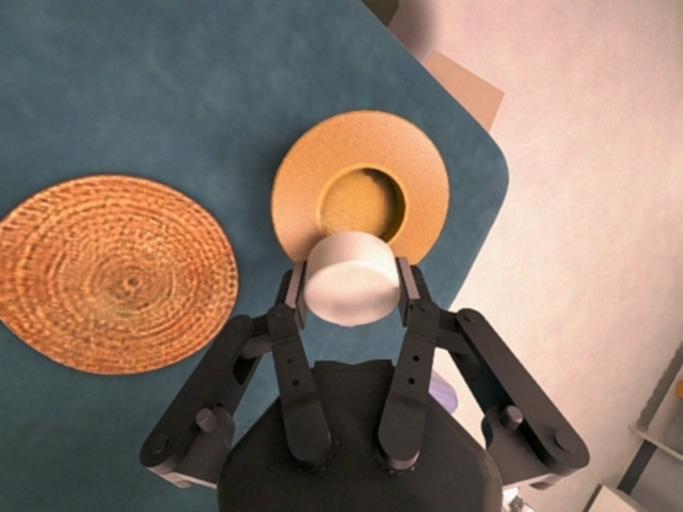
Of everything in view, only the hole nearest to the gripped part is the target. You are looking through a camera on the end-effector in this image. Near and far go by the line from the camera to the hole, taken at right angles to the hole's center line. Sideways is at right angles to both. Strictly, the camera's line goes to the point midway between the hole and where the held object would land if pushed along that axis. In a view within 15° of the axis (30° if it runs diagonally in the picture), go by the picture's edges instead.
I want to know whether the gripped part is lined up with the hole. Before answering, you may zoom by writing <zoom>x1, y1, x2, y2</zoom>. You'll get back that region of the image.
<zoom>200, 120, 480, 400</zoom>
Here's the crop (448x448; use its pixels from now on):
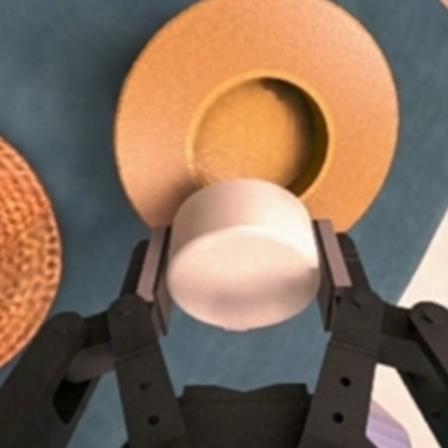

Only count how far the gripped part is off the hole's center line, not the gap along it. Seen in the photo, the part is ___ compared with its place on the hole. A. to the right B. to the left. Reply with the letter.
B

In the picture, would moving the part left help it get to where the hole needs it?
No

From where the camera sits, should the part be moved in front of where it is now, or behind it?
in front

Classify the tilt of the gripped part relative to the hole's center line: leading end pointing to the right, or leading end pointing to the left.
right

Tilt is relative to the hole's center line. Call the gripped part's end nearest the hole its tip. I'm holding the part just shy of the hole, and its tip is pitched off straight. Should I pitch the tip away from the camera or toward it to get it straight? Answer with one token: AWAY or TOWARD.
AWAY

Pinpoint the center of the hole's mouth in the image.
[261, 149]

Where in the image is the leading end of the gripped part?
[241, 233]

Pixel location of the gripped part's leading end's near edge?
[209, 184]

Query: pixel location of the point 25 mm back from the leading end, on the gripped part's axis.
[243, 282]

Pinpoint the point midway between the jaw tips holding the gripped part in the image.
[242, 245]

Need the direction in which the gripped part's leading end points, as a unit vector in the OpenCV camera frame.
[0.01, -0.67, 0.75]

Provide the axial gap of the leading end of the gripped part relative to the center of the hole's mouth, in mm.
15 mm

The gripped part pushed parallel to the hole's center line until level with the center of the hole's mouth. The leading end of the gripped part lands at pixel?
[235, 217]

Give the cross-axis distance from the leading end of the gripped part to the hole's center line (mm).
31 mm
